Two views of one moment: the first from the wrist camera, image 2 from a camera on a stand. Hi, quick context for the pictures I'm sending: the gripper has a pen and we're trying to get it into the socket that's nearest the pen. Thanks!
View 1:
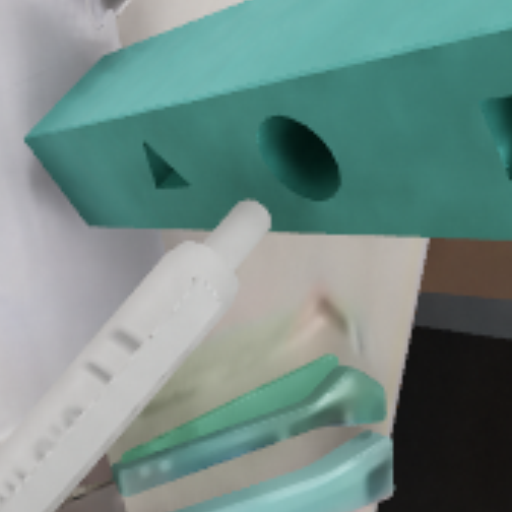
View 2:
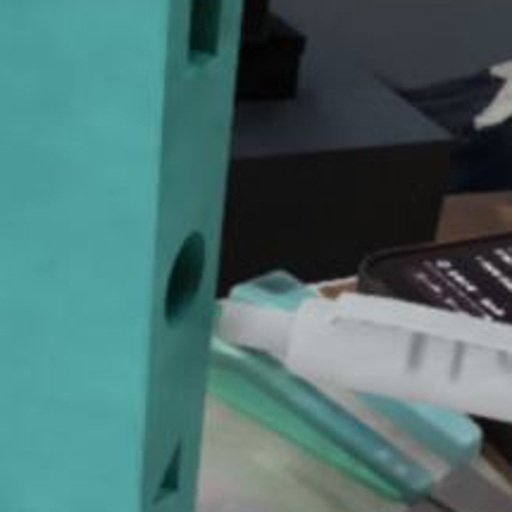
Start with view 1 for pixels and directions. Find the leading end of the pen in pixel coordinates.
(257, 212)
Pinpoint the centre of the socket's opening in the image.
(297, 159)
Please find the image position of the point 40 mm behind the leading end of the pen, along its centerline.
(44, 457)
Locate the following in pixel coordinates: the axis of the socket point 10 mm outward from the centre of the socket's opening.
(235, 223)
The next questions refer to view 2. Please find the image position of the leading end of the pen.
(223, 320)
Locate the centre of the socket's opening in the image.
(185, 280)
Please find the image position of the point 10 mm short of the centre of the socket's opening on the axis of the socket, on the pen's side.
(270, 303)
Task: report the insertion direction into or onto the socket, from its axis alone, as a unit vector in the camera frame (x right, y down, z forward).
[-0.96, -0.26, 0.00]
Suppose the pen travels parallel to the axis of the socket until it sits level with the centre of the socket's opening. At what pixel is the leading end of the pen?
(196, 312)
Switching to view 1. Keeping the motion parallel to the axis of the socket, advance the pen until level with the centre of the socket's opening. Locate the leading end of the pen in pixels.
(276, 192)
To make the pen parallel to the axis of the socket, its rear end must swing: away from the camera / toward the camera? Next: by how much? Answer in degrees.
Away, 1 deg
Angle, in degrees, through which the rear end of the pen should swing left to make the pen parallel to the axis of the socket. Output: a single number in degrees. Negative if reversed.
3
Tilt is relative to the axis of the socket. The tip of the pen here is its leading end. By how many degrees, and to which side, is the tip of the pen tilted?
3° to the left
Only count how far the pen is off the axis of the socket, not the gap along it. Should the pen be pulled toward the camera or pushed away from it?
pulled
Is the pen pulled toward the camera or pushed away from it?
pushed
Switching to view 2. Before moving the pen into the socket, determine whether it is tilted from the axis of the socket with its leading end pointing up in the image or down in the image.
Down
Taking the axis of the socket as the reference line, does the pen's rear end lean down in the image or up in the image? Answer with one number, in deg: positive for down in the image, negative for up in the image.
-3
